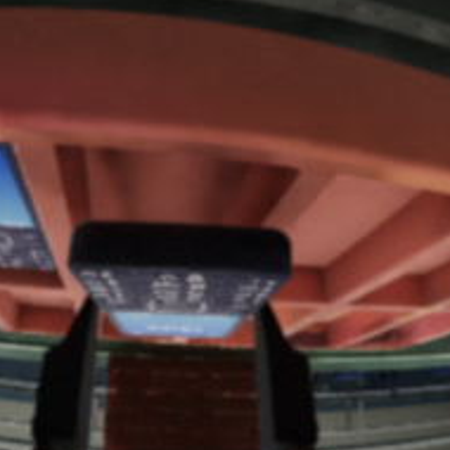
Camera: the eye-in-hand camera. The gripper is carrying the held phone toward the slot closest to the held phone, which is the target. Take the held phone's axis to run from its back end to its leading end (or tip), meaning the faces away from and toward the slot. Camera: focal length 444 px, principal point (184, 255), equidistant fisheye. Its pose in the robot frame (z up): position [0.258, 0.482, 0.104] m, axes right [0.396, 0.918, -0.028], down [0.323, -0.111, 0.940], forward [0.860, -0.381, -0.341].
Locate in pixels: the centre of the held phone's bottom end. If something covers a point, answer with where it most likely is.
(177, 282)

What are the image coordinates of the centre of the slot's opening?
(157, 250)

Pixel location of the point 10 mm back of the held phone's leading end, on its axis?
(176, 308)

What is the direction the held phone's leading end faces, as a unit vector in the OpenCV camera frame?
[0.03, -0.95, 0.30]

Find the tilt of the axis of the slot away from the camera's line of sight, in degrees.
70°

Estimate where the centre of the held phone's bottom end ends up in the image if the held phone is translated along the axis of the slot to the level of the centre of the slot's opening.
(178, 248)

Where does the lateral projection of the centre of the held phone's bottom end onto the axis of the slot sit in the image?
(155, 283)

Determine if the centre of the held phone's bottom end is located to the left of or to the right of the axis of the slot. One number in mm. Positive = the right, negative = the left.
8

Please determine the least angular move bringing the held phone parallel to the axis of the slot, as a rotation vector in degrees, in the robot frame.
[-1, -2, 0]

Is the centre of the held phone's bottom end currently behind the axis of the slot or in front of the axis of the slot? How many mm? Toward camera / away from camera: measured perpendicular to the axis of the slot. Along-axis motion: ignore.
Unclear from this view: probably between 5 mm in front and 7 mm behind. A closer look or another angle would help.

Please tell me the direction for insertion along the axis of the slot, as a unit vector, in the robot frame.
[0.00, 0.00, -1.00]

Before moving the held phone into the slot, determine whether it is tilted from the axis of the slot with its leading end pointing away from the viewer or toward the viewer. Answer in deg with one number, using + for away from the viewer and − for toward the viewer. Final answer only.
-3

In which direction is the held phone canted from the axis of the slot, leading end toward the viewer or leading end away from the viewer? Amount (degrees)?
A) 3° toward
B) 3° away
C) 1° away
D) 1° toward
A

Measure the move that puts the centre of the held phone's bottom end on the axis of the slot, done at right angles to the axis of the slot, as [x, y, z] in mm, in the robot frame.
[-1.1, -8.7, 0.0]

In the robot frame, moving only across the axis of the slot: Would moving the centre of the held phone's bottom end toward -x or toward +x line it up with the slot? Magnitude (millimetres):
-x, 1 mm

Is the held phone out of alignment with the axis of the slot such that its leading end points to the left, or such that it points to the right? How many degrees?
0°

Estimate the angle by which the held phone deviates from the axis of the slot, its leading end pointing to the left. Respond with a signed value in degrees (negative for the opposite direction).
0

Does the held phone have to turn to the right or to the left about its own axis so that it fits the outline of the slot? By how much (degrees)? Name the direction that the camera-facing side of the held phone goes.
Right, 6°
